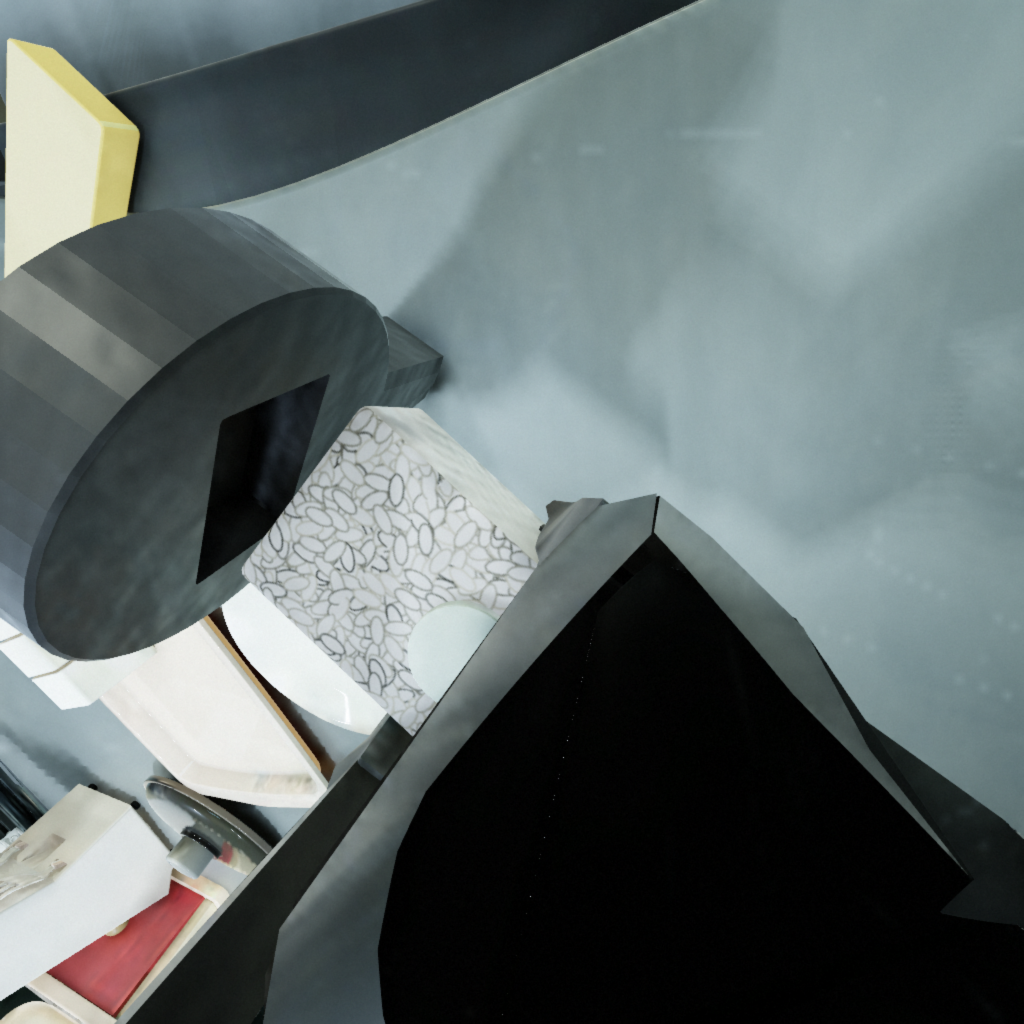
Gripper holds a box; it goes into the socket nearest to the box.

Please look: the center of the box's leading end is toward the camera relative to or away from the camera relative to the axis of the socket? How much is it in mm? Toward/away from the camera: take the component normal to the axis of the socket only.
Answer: 2.4 mm away
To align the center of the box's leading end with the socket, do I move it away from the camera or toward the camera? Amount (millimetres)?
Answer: 2.4 mm toward
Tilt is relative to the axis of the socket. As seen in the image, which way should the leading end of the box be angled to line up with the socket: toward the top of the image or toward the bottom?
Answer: bottom
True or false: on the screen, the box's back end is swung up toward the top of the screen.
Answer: False
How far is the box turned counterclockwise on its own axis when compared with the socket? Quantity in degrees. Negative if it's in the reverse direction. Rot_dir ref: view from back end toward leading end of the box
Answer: -21
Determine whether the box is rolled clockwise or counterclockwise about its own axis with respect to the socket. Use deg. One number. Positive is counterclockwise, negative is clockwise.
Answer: -21
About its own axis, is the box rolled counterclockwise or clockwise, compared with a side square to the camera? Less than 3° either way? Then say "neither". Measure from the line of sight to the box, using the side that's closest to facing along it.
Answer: Counterclockwise
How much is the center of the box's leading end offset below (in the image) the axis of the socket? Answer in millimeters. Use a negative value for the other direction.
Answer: -6.9
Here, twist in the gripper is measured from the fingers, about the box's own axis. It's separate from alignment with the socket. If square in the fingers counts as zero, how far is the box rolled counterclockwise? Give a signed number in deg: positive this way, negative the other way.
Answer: -6
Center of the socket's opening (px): (261, 482)
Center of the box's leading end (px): (332, 483)
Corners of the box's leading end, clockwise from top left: (362, 401), (417, 404), (310, 541), (236, 572)
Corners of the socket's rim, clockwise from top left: (220, 420), (330, 373), (285, 521), (195, 586)
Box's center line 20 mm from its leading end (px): (414, 560)
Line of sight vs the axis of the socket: 67°
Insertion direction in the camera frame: [-0.82, -0.58, 0.00]
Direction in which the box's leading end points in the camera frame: [-0.73, -0.68, 0.03]
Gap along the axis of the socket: 8.8 mm
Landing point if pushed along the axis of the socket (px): (292, 455)
